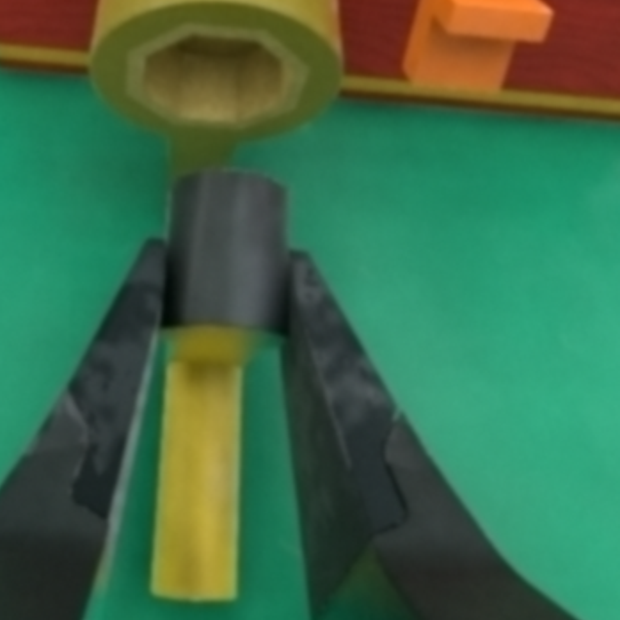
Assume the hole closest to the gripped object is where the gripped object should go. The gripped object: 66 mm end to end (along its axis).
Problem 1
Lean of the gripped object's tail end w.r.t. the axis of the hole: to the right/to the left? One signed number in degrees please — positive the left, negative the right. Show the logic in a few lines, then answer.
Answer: Leading end at [227, 190]
50 mm back along its center line: [216, 493]
If it were straight, that would be at [220, 492]
The difference has a component of 4.3 px to the left
At about 6.5 px/mm, that's 4.3 / 6.5 = 0.7 mm
Its tail end leans asin(0.7 / 50) = 1° that way, so its leading end points to the right
Answer: 1
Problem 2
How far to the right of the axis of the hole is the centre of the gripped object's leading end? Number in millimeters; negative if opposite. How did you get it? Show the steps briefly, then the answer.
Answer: Leading end at [227, 190], hole at [215, 81]
Gap along the axis ≈ 15.3 mm
Pushed straight in, it lands at [229, 122]
Its miss has a component of 15.0 px to the right
Scale that way ≈ 5.11 px/mm
Offset = 15.0 / 5.11 = 2.9 mm
Answer: 2.9
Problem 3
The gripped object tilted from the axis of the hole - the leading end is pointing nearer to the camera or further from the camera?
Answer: nearer
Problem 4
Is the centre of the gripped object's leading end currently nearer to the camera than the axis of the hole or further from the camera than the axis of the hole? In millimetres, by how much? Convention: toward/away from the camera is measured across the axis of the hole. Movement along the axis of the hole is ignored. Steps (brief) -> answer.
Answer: Leading end at [227, 190], hole at [215, 81]
Gap along the axis ≈ 15.3 mm
Pushed straight in, it lands at [229, 122]
Its miss has a component of 39.9 px further from the camera
Scale that way ≈ 2.77 px/mm
Offset = 39.9 / 2.77 = 14.4 mm
Answer: further, 14.4 mm
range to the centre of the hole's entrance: 13.8 cm
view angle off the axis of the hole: 56°
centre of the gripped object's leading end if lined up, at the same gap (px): [212, 153]
